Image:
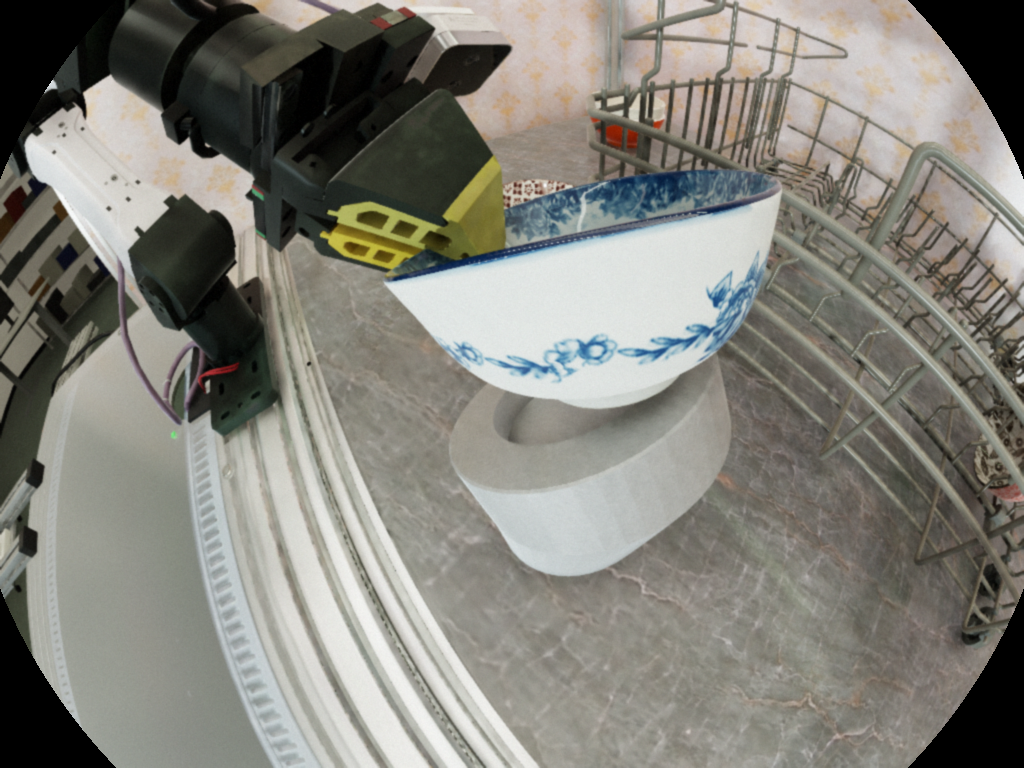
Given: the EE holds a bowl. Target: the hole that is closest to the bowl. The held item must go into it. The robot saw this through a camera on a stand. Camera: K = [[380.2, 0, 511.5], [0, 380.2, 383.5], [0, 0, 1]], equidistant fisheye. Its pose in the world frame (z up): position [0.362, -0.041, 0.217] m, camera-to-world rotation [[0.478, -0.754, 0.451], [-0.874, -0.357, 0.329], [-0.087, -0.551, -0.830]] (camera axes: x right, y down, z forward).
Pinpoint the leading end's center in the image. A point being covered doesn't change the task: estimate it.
[614, 365]
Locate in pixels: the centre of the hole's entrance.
[573, 382]
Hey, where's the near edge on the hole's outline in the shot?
[588, 432]
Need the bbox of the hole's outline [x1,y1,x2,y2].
[493, 336, 659, 444]
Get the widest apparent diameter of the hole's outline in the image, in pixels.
180
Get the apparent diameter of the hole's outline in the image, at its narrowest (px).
85
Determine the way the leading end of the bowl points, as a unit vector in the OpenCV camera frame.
[0.31, 0.82, 0.48]
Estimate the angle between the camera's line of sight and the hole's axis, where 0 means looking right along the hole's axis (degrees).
63
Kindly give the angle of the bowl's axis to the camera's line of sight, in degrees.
60
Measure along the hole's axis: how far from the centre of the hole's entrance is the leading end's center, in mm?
6.4 mm
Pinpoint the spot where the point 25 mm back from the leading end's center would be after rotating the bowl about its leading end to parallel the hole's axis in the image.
[587, 300]
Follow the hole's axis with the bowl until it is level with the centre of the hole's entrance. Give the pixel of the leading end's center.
[620, 380]
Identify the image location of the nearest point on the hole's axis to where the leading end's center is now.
[566, 369]
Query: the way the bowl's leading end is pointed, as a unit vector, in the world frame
[-0.25, -0.41, -0.88]
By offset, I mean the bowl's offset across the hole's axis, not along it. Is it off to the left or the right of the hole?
right
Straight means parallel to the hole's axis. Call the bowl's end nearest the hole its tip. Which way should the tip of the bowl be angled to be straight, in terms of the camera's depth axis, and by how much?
Toward the camera, 4°
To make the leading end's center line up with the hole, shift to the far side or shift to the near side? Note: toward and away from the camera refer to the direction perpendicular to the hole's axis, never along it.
far side
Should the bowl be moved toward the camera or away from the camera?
away from the camera
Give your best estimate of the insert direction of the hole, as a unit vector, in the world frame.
[-0.22, -0.55, -0.80]
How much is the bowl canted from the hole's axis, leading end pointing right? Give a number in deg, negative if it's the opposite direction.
-8
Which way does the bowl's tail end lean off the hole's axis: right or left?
right
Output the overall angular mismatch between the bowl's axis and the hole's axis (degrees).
9
